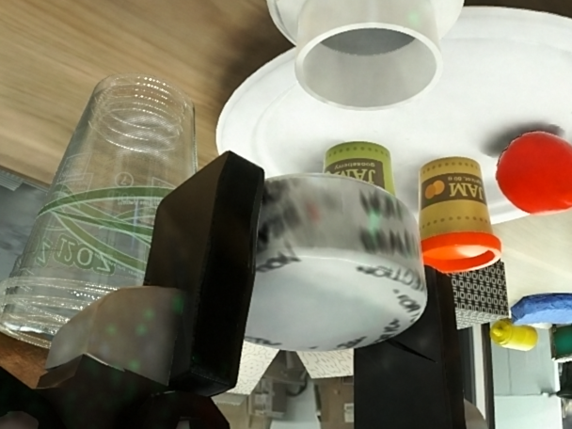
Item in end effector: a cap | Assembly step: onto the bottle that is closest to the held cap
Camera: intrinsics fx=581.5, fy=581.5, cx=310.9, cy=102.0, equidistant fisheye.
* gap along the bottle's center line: 34.3 mm
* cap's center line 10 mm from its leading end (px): (312, 281)
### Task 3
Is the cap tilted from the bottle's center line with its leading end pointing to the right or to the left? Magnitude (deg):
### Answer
1° left
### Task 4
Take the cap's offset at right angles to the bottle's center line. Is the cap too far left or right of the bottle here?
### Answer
left
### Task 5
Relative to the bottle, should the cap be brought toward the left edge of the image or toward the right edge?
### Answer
It should be brought toward the right edge.
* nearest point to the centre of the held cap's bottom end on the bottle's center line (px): (373, 227)
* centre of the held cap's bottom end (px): (312, 233)
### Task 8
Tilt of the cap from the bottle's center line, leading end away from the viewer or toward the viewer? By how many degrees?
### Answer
13° away
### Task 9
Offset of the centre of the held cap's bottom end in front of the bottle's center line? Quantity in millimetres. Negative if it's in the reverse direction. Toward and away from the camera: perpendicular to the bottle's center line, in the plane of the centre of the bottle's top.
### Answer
-3.2
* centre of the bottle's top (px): (369, 71)
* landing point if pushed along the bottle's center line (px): (316, 81)
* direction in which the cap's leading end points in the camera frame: [0.01, -0.70, 0.72]
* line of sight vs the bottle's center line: 54°
